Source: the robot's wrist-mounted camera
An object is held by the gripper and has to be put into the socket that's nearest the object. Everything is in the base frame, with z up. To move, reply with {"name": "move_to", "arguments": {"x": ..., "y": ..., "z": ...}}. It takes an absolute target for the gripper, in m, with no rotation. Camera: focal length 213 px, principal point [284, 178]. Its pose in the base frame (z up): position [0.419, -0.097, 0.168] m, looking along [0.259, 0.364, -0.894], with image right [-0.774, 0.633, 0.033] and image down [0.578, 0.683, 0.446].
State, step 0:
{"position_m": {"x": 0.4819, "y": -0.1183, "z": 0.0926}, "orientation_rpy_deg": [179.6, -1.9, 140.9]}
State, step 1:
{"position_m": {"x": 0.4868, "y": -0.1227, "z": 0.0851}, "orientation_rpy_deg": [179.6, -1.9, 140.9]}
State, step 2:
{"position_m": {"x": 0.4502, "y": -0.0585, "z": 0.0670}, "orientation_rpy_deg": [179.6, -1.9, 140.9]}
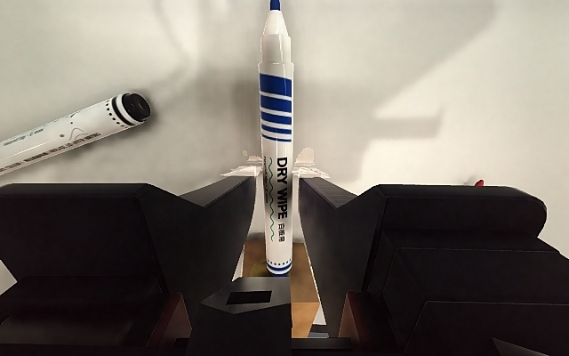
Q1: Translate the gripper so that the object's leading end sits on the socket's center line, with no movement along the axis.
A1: {"name": "move_to", "arguments": {"x": 0.4533, "y": -0.0621, "z": 0.0672}}

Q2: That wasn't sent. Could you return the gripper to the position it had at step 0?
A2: {"name": "move_to", "arguments": {"x": 0.4819, "y": -0.1183, "z": 0.0926}}
